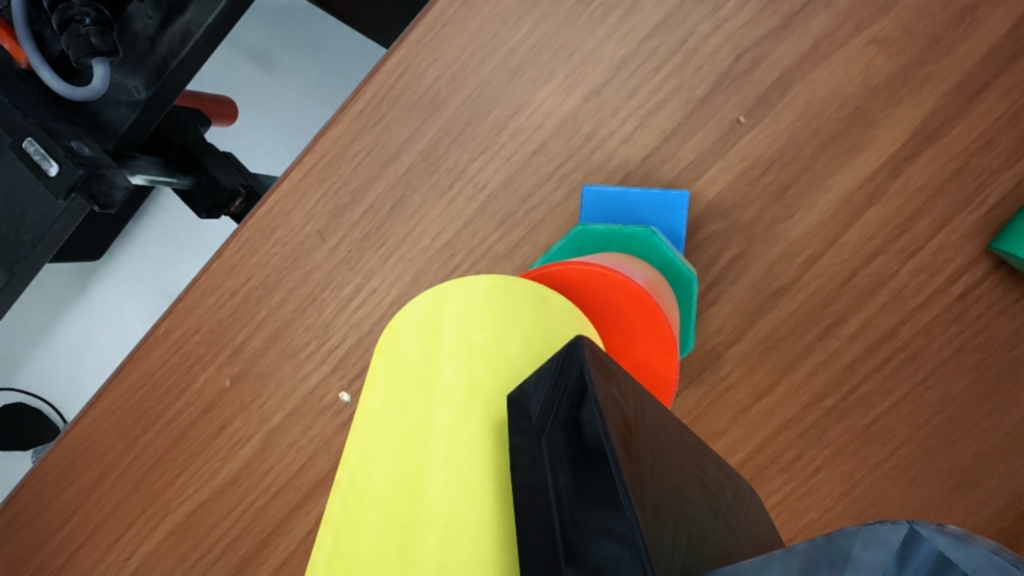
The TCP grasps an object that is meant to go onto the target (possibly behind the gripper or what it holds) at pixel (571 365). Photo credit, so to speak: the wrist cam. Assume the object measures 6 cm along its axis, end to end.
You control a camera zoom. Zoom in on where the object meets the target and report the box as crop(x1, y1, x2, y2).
crop(250, 36, 790, 576)
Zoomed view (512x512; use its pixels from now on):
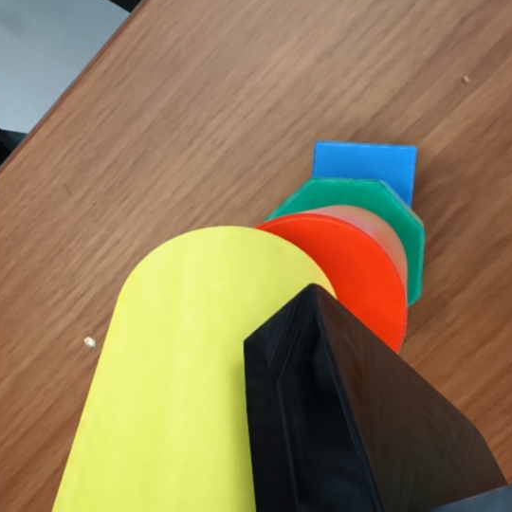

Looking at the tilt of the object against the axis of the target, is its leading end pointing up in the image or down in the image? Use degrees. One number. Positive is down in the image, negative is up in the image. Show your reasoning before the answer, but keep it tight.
Leading end at [227, 328]
30 mm back along its center line: [230, 488]
If it were straight, that would be at [147, 390]
The difference has a component of 100.5 px down in the image
At about 10.61 px/mm, that's 100.5 / 10.61 = 9.5 mm
Its back end leans asin(9.5 / 30) = 18° that way, so its leading end points up in the image
Final answer: -18
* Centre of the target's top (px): [304, 312]
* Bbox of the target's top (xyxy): [209, 214, 406, 409]
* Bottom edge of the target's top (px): [304, 411]
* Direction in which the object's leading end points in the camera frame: [-0.04, -0.38, 0.93]

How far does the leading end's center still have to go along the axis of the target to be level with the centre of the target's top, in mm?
Can't tell exactly from nearly end-on: probably 7 to 19 mm. A side view would help.
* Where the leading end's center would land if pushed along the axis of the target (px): [250, 310]
